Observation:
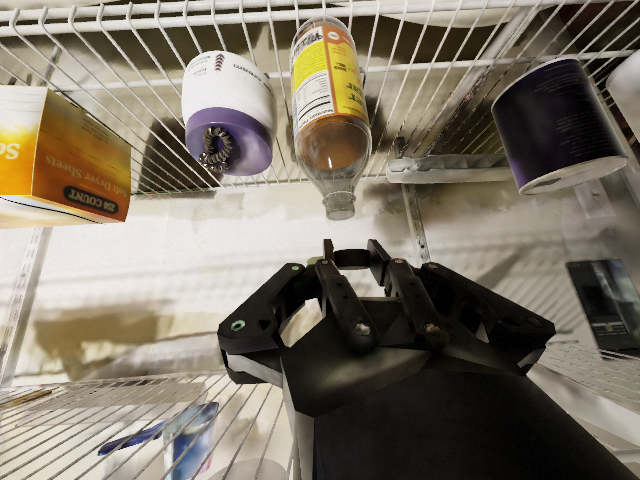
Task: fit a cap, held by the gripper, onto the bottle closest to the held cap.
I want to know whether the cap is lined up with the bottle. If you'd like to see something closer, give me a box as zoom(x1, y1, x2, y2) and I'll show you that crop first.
zoom(310, 170, 420, 280)
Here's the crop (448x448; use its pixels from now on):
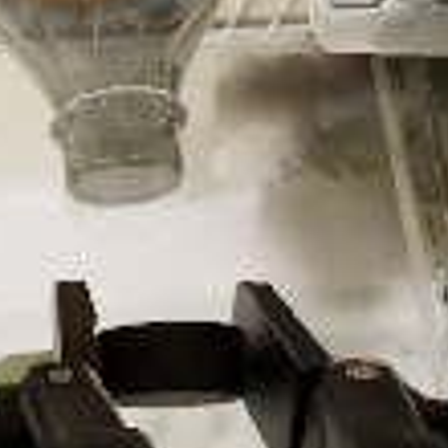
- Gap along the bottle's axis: 31 mm
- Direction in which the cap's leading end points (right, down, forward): [-0.01, -0.97, 0.25]
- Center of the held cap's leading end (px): (167, 335)
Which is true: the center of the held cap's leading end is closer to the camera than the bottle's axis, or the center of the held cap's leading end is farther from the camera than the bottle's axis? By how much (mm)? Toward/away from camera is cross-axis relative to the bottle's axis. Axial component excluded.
Unclear from this view: probably between 0 mm and 10 mm farther. A closer look or another angle would help.
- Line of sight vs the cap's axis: 79°
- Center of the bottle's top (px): (124, 188)
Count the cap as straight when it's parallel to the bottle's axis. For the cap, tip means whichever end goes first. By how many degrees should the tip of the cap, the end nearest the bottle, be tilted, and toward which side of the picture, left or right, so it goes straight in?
3° to the left
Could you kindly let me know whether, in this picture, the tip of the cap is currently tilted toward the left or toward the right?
The tip is tilted toward the right.
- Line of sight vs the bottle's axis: 69°
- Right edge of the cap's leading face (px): (246, 332)
